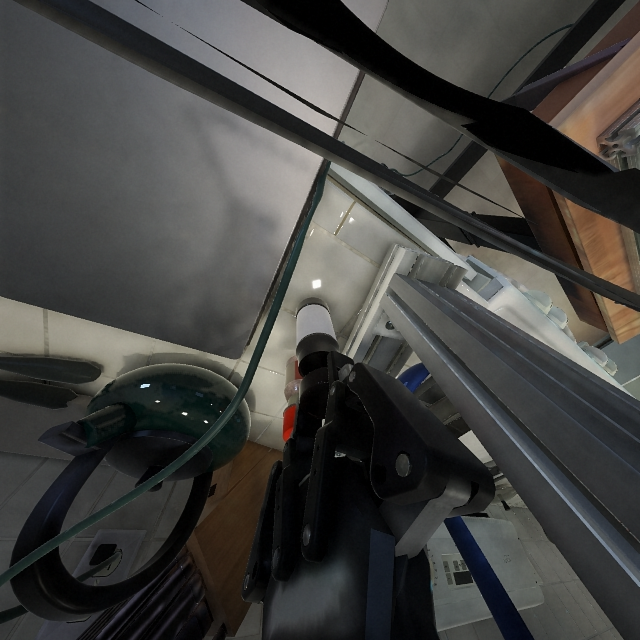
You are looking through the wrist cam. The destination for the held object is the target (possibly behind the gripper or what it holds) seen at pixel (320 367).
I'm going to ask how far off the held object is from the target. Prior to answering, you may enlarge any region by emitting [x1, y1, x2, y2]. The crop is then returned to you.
[290, 320, 390, 420]
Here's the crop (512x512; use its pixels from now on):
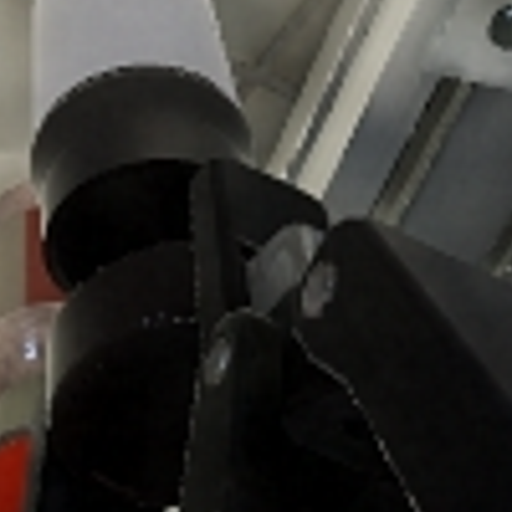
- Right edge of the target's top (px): (265, 226)
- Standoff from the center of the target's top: 23.7 mm
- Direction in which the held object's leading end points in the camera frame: [-0.10, -0.51, 0.85]
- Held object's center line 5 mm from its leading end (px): (194, 368)
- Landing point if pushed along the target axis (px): (172, 234)

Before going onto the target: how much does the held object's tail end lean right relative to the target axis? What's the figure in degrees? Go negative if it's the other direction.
0
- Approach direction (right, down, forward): [-0.11, -0.53, 0.84]
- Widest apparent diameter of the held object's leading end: 284 px
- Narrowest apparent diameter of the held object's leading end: 193 px
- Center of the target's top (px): (154, 244)

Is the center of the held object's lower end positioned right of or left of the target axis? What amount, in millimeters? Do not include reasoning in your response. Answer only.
Right, 3.4 mm

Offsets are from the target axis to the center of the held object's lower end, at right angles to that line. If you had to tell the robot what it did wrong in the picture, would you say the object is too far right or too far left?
I'd say it's too far right.
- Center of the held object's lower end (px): (190, 342)
